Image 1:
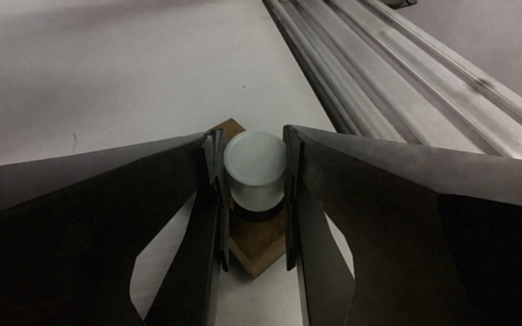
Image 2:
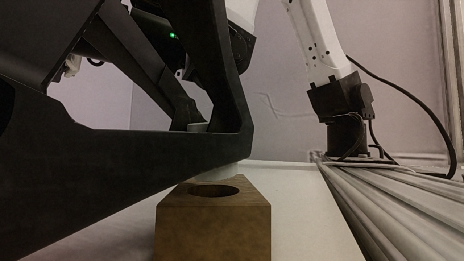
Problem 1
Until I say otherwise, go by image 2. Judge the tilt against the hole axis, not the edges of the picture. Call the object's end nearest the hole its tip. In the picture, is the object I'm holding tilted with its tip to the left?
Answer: No
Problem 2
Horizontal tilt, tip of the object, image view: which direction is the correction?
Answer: Left
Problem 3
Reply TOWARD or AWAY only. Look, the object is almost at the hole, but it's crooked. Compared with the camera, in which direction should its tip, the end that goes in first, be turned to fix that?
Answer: TOWARD
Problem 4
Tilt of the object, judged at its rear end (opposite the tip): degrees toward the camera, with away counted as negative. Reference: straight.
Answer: 9.2°
